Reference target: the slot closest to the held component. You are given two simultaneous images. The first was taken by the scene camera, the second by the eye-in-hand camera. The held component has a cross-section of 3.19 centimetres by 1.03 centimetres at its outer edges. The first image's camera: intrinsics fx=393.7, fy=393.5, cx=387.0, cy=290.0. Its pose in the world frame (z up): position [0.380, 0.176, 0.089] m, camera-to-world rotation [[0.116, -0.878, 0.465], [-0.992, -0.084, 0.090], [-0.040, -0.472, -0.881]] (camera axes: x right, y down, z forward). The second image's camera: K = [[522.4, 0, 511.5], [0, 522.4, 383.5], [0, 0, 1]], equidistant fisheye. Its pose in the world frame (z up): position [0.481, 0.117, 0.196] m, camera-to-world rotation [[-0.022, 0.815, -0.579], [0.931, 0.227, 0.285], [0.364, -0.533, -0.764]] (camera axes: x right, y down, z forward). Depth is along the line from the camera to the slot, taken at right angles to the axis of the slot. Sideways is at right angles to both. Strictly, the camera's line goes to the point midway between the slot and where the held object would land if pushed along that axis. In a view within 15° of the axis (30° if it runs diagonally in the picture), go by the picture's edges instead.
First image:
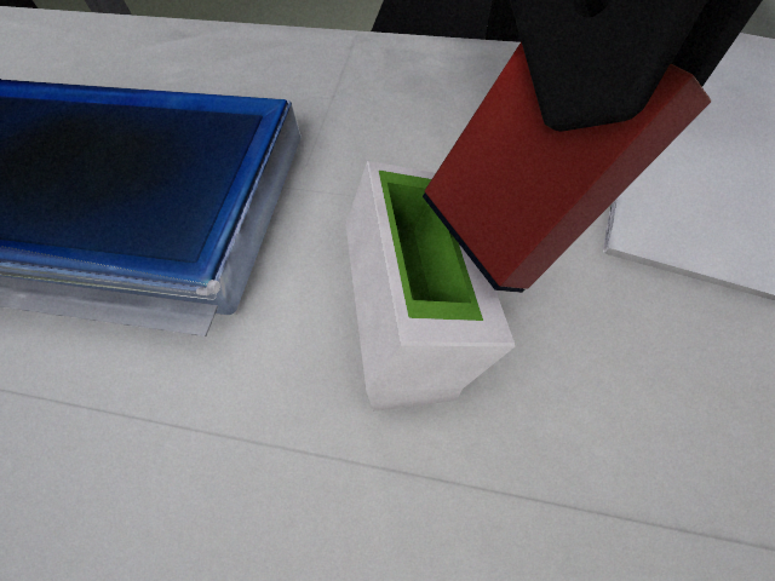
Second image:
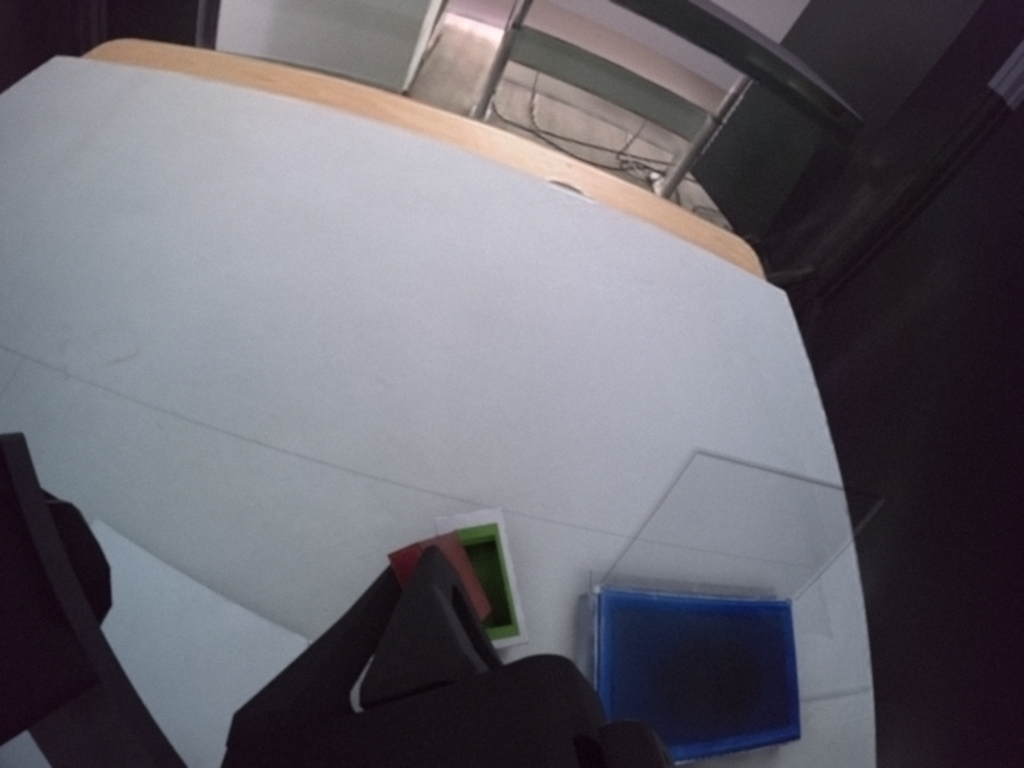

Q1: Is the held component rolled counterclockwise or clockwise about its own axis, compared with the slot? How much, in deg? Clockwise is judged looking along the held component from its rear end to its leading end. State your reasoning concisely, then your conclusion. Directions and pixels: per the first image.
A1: Across its leading end, its midline runs from (435, 199) to (509, 292)
Matched to the slot, that would run from (445, 203) to (498, 290)
So it's rolled about 12° counterclockwise
Answer: Counterclockwise, 12 degrees

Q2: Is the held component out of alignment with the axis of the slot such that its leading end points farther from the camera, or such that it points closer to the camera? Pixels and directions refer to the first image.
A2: Closer

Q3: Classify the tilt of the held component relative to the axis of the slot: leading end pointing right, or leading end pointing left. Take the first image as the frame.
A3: Left
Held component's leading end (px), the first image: (468, 241)
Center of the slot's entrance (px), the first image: (425, 237)
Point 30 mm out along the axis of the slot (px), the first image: (492, 124)
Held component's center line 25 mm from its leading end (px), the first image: (546, 142)
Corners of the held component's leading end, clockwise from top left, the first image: (420, 195), (449, 203), (523, 293), (494, 291)
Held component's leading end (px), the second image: (462, 574)
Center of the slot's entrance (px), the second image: (485, 582)
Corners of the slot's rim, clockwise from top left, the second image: (458, 540), (495, 533), (513, 625), (476, 632)
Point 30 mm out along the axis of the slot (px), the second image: (483, 576)
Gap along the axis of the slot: 4.7 mm
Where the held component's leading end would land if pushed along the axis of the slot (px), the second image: (462, 575)
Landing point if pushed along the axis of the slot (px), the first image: (459, 254)

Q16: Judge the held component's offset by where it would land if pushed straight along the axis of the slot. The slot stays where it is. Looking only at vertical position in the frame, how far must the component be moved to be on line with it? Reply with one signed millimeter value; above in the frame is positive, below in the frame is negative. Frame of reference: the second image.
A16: -2.5 mm
